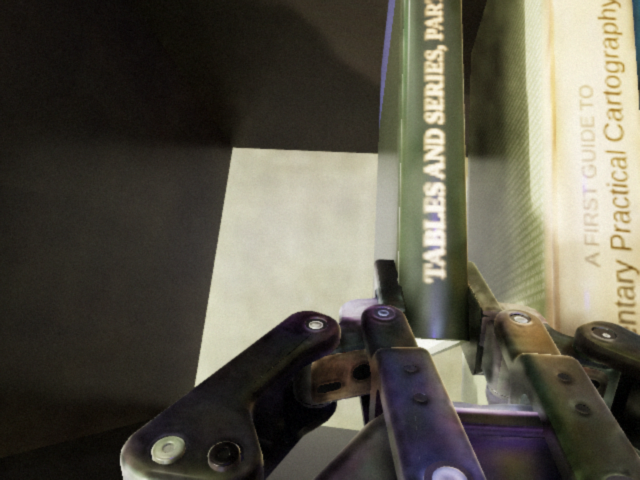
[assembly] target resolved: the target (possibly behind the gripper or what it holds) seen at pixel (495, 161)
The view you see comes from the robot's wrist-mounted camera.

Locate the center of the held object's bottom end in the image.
(425, 141)

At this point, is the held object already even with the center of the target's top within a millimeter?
No

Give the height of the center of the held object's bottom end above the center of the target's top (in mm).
34.4 mm

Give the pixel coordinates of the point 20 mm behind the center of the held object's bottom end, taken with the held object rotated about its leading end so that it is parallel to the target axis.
(388, 140)

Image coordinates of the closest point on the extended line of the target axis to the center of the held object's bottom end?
(425, 158)

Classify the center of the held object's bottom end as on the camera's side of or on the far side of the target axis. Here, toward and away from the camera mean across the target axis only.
Far side

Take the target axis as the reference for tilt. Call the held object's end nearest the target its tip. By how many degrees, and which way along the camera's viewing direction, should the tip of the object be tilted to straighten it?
4.3° toward the camera

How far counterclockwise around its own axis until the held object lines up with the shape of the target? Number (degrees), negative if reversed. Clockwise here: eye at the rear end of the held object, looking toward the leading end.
-3.9

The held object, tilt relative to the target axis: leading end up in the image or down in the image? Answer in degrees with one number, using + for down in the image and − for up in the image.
-0.2

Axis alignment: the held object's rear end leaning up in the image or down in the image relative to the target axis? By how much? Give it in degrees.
Down, 0.2°

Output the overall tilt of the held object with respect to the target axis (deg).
4.3°
